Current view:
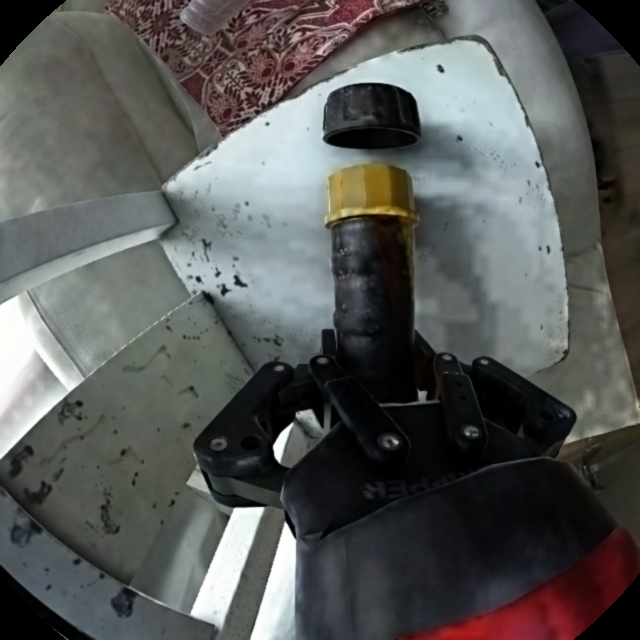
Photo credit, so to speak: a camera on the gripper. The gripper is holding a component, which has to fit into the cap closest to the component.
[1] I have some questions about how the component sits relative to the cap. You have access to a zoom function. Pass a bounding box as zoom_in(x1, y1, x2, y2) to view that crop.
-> zoom_in(140, 70, 520, 450)
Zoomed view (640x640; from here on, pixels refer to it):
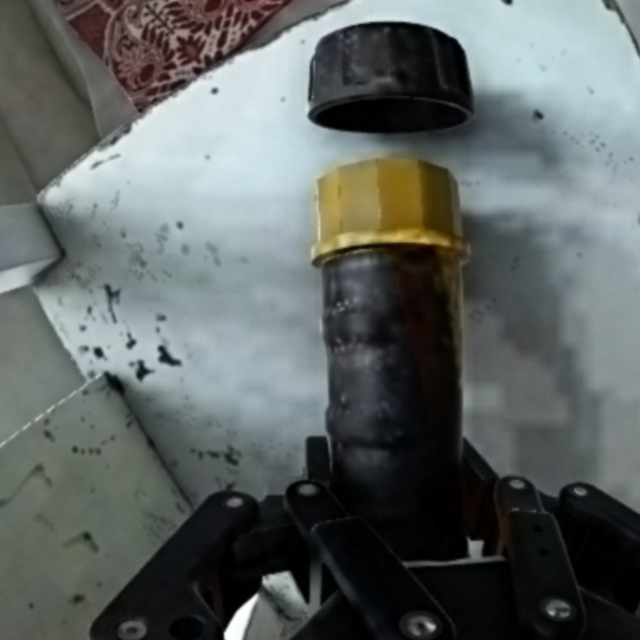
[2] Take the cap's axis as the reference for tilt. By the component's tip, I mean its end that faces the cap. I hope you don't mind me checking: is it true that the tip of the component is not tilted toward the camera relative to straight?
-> Yes
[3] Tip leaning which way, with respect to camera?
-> Away from the camera.
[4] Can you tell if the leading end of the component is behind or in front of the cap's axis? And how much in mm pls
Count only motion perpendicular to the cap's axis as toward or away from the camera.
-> Unclear from this view: somewhere between 3.0 mm behind and 13.0 mm behind. A closer look or another angle would help.
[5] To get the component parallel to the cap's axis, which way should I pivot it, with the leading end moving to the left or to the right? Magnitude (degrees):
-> 2.3 deg right
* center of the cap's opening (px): [391, 117]
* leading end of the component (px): [386, 186]
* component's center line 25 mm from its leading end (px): [391, 259]
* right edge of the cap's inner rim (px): [467, 119]
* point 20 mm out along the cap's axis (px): [394, 177]
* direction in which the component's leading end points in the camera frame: [-0.04, -0.99, -0.12]
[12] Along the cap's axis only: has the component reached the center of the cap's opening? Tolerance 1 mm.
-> no
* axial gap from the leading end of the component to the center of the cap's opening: 22.1 mm
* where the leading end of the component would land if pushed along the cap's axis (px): [383, 121]
